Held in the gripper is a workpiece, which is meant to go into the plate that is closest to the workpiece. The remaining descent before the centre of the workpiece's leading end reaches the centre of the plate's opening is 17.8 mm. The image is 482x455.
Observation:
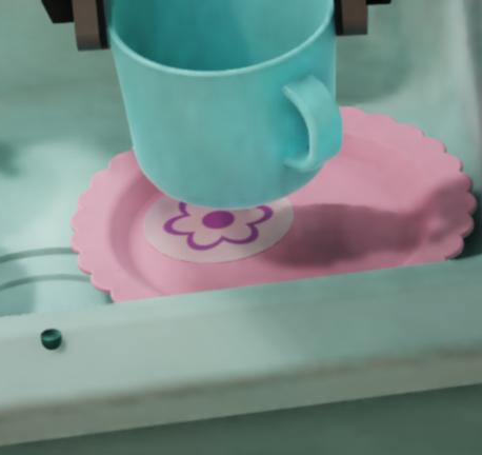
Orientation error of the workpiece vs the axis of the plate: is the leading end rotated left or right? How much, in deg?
0.6 degrees right
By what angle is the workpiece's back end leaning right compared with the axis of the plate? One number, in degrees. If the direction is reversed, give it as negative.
-0.6
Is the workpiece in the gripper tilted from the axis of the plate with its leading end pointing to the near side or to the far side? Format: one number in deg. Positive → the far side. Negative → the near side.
6.5
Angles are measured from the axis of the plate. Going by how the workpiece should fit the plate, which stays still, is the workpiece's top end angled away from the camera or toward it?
The top end is angled 6.5 degrees toward the camera.
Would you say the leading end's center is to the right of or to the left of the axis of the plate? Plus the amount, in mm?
4.8 mm left
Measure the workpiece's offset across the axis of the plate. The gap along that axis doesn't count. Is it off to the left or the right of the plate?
left
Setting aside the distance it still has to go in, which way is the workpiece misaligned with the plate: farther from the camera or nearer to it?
Nearer
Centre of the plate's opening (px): [263, 214]
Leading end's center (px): [236, 158]
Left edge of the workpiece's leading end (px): [148, 166]
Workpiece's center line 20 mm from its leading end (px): [229, 85]
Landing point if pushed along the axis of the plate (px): [242, 225]
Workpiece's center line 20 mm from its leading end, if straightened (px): [229, 79]
